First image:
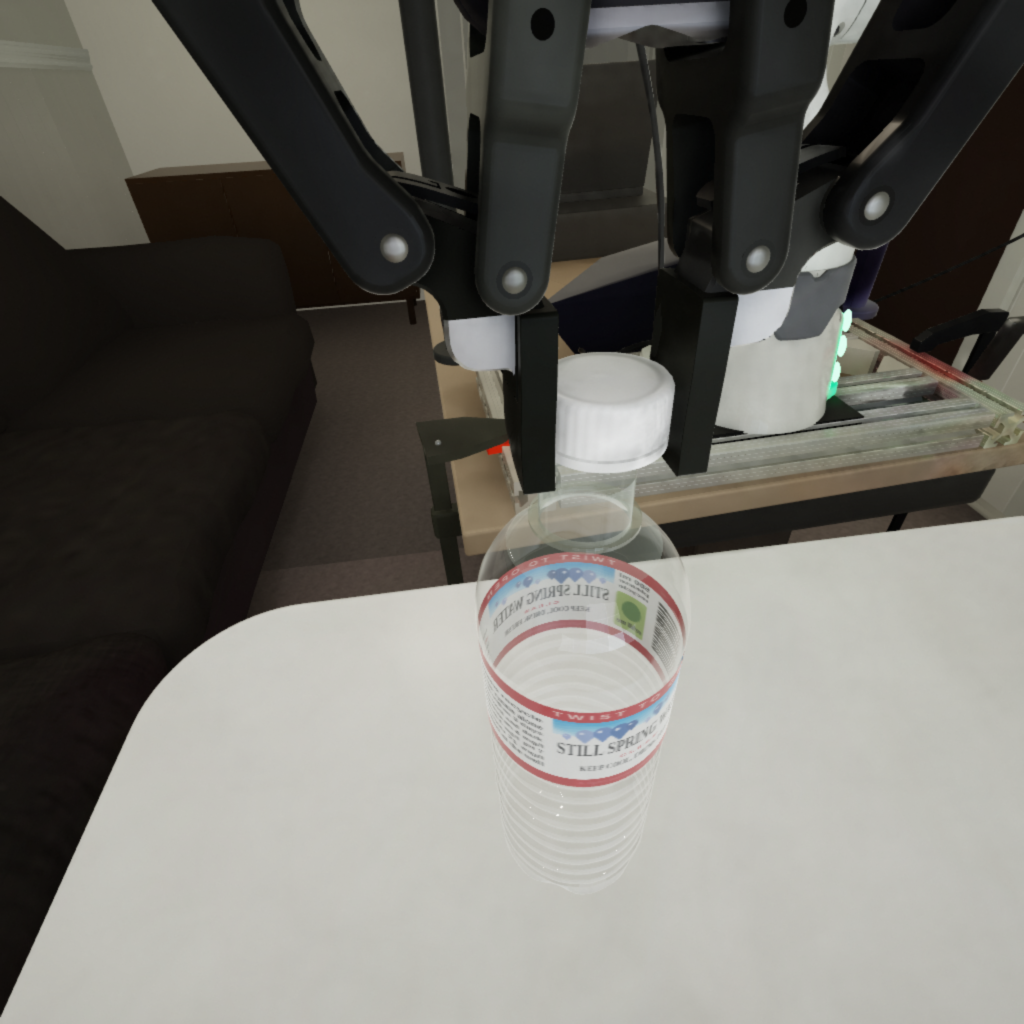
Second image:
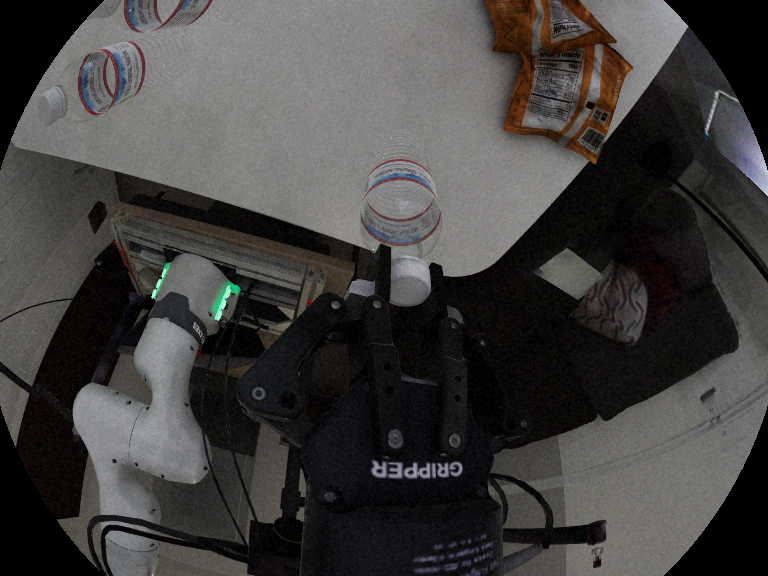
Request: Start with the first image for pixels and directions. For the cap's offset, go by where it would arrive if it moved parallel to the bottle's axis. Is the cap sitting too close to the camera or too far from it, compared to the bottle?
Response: Too close
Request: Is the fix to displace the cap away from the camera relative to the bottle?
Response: Yes
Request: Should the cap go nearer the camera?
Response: No
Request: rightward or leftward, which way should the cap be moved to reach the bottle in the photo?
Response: leftward
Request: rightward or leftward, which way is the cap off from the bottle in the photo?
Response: rightward
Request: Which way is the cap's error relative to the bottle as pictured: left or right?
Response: Right
